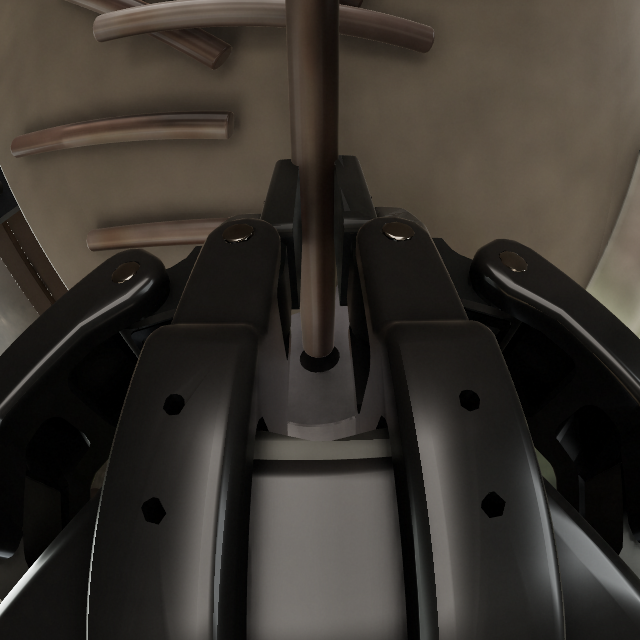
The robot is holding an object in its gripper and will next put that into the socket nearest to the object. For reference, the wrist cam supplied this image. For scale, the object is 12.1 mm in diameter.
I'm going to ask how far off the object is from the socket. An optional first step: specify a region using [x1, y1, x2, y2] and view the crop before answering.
[250, 270, 410, 430]
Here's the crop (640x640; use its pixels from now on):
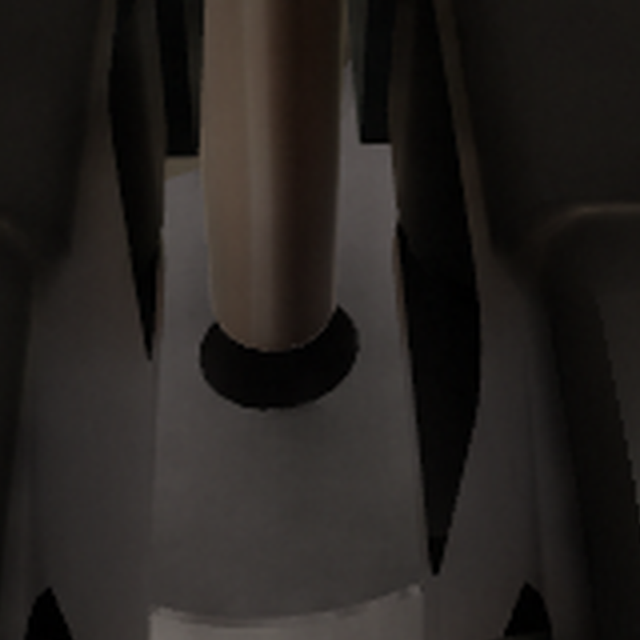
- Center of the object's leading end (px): (273, 307)
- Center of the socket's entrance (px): (278, 348)
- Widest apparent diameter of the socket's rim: 160 px
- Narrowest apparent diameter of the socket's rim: 117 px
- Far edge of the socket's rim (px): (267, 292)
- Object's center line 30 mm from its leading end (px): (268, 63)
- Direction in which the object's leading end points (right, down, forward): [0.01, 0.72, 0.69]
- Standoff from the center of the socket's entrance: 4.2 mm
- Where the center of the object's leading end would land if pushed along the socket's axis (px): (279, 336)
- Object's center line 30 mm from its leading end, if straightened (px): (224, 56)
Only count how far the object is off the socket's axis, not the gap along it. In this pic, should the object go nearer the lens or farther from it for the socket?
Nearer
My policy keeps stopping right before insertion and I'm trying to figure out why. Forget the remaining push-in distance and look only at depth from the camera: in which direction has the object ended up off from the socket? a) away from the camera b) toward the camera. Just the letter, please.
a
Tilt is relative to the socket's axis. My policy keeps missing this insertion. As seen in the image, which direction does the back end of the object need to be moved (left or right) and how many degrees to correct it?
Left, 7 degrees
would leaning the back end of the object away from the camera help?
yes
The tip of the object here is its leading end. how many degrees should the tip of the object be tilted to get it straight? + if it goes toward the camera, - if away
+4°
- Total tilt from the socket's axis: 8 degrees
